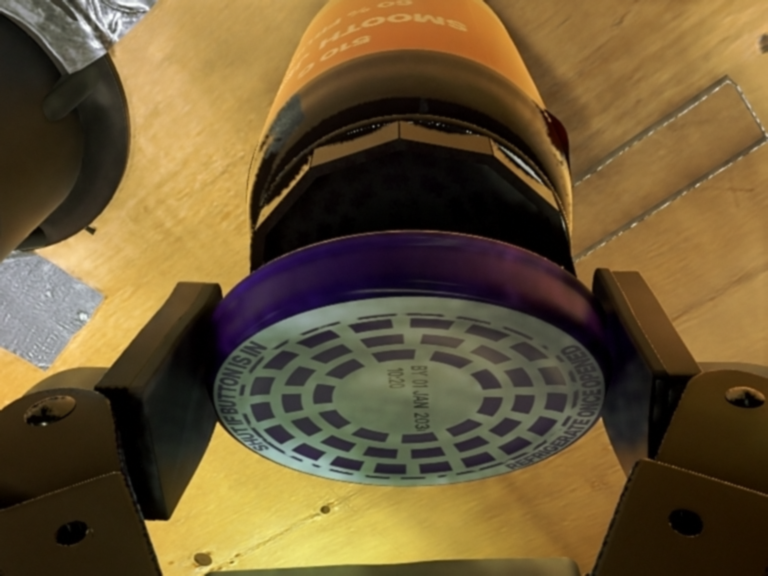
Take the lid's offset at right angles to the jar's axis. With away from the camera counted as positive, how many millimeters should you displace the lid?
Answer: -3.8 mm

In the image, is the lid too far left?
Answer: Yes

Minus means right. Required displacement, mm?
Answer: -0.9 mm

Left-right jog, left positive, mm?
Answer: -0.9 mm

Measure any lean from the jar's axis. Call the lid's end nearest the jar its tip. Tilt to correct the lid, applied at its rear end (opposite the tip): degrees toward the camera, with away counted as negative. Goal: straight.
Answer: 22°

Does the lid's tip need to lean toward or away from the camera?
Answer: It needs to lean away from the camera.

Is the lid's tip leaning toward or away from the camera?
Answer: It's leaning toward the camera.
